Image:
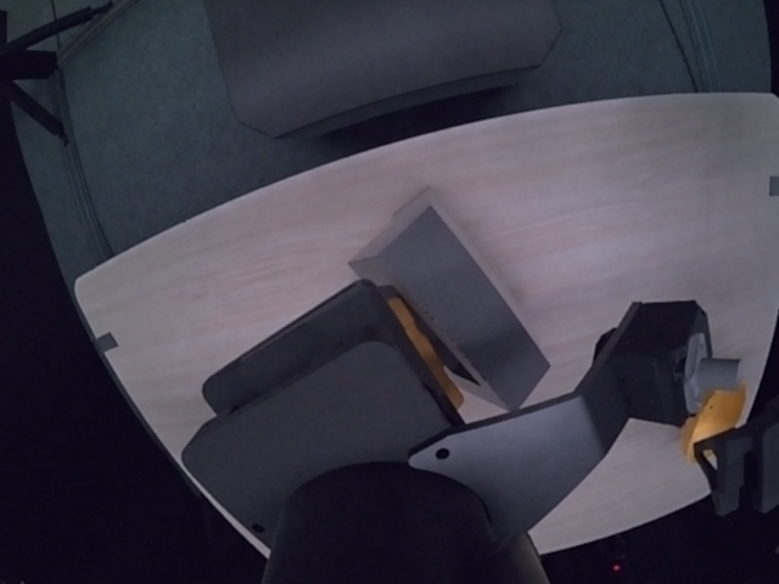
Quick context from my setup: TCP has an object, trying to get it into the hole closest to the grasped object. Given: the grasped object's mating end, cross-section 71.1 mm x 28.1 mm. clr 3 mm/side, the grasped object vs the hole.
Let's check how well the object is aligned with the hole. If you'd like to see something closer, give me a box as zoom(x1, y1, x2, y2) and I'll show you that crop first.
zoom(320, 250, 510, 440)
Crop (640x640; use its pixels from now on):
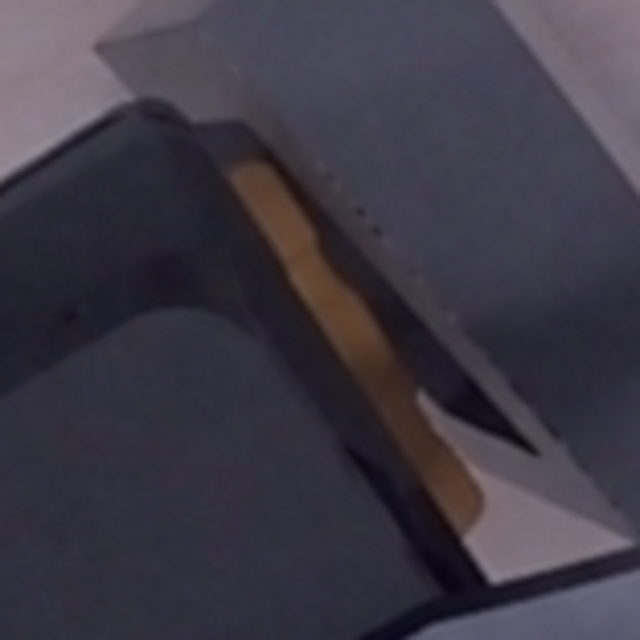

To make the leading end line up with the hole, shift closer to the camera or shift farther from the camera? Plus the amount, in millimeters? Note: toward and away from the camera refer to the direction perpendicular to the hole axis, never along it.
Can't tell exactly from this view: probably between 0.0 mm and 13.0 mm farther. I'd look again from closer, or from another side.

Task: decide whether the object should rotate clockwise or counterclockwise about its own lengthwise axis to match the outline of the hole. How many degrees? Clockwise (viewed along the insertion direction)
0 degrees

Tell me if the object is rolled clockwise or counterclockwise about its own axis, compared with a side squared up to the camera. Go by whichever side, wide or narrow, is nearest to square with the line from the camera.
clockwise

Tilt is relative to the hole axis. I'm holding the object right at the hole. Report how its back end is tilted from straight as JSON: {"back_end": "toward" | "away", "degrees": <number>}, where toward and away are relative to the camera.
{"back_end": "toward", "degrees": 16}

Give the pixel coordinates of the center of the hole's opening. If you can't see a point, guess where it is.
x=361, y=291

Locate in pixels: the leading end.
x=339, y=339

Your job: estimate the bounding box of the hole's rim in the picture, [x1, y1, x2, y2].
[174, 120, 548, 461]

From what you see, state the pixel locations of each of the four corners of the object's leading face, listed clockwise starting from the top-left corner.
x=180, y=173, x=271, y=151, x=496, y=501, x=391, y=486

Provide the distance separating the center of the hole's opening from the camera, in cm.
19.9 cm

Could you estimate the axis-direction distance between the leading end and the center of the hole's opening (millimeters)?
8.8 mm

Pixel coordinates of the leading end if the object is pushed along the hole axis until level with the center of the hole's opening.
x=375, y=299

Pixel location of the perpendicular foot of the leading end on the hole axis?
x=325, y=330
